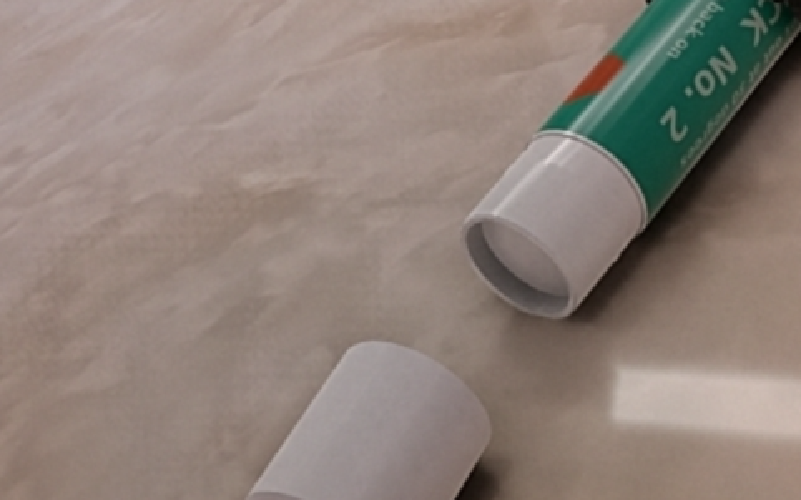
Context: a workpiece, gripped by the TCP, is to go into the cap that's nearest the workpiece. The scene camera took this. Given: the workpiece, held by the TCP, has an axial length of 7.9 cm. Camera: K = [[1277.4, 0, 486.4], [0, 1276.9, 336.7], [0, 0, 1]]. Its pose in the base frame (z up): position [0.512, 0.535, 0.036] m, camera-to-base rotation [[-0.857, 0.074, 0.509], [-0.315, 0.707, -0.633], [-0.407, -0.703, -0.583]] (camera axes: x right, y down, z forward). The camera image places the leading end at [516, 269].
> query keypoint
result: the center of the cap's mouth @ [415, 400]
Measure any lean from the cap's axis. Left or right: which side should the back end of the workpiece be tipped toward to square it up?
Left

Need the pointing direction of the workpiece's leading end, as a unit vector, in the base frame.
[0.32, 0.95, -0.01]

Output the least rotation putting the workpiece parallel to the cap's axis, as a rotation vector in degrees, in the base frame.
[1, 0, 10]

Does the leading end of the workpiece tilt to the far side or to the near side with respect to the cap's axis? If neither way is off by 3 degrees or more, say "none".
Far side

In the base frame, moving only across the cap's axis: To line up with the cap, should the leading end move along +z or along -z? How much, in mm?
2 mm +z

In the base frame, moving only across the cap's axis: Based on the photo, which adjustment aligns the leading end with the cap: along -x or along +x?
+x

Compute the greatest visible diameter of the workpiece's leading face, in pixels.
141

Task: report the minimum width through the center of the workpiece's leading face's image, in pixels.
68

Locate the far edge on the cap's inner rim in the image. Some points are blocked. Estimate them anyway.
[396, 431]

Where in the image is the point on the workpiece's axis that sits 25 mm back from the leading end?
[620, 143]

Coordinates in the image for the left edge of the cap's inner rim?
[347, 357]

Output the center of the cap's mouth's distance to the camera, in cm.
14.8 cm

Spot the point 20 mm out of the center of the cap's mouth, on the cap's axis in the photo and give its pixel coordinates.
[492, 281]

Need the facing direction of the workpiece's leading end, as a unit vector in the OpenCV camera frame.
[-0.57, 0.70, -0.43]

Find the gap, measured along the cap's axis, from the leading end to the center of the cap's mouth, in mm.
24

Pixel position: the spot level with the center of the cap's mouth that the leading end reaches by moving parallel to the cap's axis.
[427, 409]

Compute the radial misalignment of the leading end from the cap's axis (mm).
2
